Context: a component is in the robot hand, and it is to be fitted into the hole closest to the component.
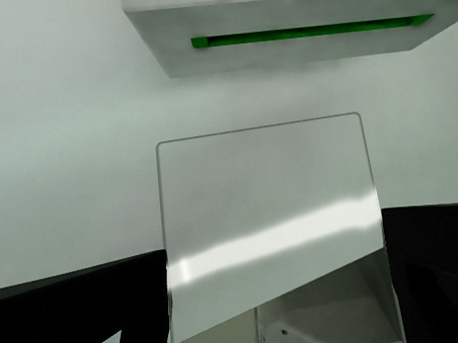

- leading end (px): (258, 126)
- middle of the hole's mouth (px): (316, 30)
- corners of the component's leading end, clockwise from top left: (156, 142), (358, 111), (357, 111), (158, 142)
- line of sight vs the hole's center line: 73°
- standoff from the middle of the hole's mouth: 23 mm
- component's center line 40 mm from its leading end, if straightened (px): (284, 305)
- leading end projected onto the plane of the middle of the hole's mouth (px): (246, 40)
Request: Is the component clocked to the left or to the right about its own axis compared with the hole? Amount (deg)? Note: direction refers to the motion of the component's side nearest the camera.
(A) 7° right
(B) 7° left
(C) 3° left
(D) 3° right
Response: B
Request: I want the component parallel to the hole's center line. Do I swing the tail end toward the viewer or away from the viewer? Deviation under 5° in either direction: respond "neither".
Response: neither
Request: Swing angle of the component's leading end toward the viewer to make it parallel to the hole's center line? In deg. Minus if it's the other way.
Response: 0
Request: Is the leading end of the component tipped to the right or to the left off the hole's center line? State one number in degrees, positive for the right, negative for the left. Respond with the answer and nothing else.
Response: 0
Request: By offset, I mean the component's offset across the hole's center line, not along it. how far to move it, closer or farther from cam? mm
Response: farther, 2 mm
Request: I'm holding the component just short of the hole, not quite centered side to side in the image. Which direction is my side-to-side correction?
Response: Rightward.
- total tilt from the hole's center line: 0°
